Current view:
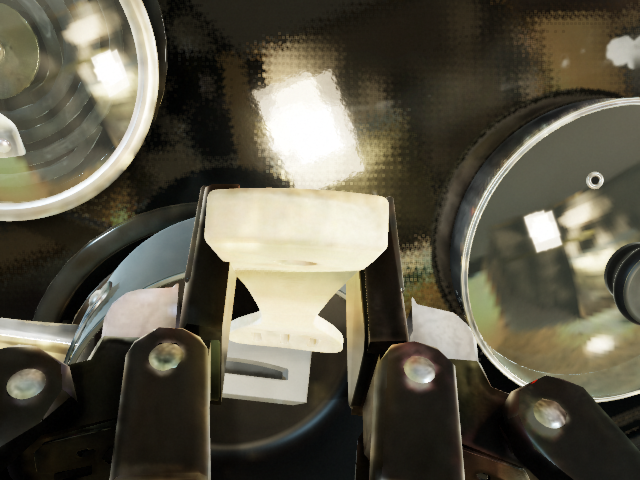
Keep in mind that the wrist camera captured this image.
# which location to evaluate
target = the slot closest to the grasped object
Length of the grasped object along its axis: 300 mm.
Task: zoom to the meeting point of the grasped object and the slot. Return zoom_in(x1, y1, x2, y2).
zoom_in(110, 100, 490, 480)
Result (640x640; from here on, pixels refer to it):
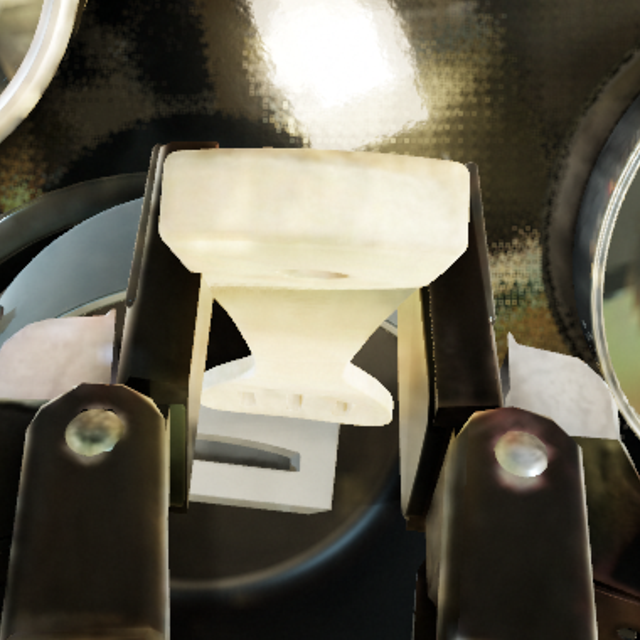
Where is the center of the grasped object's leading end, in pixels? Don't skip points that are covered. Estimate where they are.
(292, 409)
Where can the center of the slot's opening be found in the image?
(218, 449)
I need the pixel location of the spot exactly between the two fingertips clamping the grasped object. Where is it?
(308, 214)
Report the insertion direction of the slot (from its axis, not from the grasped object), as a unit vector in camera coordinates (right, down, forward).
[-0.21, 0.26, 0.94]
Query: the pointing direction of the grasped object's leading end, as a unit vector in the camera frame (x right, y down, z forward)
[-0.06, 0.21, 0.98]
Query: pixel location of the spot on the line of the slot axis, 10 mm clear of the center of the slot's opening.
(222, 446)
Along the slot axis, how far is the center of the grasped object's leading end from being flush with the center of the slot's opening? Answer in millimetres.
Unclear from nearly end-on: about 0 to 33 mm. A look from the side would help.
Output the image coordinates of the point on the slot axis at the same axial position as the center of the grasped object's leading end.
(219, 448)
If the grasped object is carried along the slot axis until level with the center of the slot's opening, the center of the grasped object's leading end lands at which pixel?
(291, 410)
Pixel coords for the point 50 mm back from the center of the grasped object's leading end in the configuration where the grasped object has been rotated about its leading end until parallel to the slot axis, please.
(320, 389)
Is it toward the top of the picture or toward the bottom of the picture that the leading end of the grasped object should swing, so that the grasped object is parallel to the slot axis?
Down
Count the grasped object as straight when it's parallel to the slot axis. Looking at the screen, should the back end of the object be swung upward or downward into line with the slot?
upward
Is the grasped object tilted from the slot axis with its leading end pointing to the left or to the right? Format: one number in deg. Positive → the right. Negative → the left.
9
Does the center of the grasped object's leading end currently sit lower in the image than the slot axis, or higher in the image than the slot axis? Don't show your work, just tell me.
Higher
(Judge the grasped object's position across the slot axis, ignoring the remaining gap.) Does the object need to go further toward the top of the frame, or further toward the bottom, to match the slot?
Further toward the bottom
